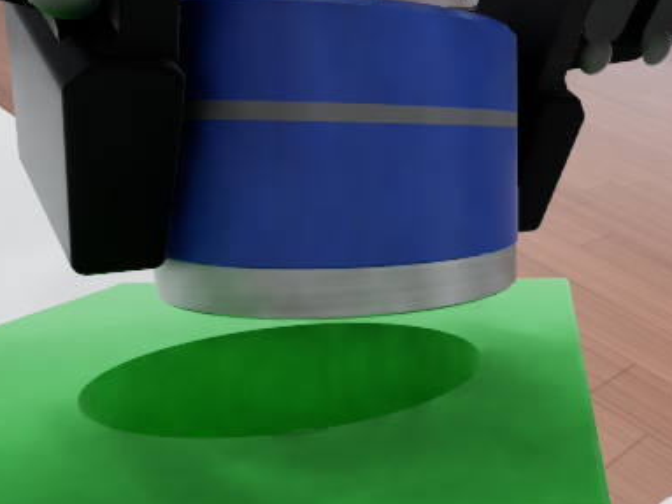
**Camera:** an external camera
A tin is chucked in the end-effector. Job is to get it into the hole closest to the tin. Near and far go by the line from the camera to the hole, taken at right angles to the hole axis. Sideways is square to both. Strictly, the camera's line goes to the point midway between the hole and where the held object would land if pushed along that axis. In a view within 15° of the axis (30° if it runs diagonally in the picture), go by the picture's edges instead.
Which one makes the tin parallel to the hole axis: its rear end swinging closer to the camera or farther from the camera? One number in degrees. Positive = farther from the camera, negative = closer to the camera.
+1
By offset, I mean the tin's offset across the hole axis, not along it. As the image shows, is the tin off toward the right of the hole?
Yes
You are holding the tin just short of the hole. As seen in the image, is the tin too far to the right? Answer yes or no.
Yes
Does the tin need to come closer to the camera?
No.
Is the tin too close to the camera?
Yes.
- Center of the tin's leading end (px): (349, 280)
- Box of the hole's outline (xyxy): [77, 322, 481, 437]
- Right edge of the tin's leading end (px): (511, 272)
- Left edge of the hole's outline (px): (83, 387)
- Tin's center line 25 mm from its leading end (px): (333, 44)
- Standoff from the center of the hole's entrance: 11.0 mm
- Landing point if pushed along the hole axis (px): (357, 372)
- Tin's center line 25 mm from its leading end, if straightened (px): (329, 44)
